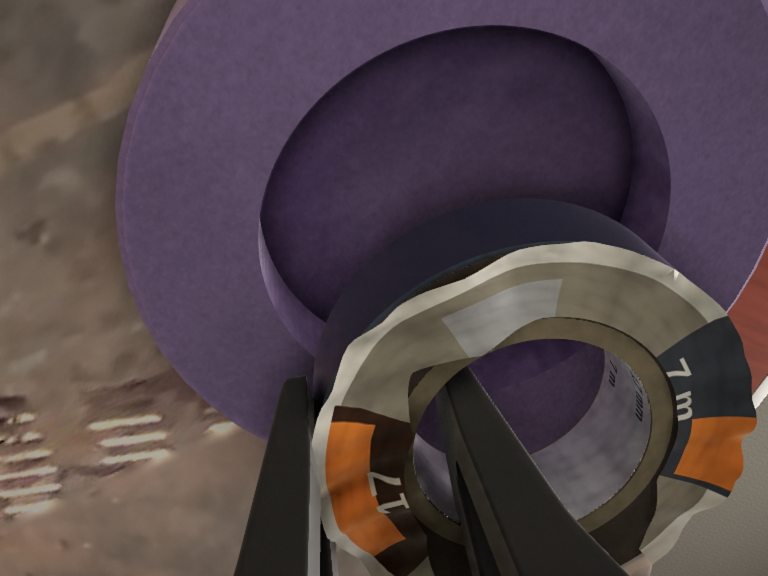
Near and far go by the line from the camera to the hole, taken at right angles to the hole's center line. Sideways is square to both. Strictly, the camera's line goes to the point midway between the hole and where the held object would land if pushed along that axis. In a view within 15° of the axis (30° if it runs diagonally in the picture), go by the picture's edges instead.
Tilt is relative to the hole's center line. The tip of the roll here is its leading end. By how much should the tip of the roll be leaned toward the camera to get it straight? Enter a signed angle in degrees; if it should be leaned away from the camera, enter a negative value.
8°
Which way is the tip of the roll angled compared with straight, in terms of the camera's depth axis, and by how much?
Away from the camera, 8°
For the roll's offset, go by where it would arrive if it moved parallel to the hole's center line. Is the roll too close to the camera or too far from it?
Too far
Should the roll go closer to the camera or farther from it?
Closer
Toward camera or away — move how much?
22.7 mm toward the camera.
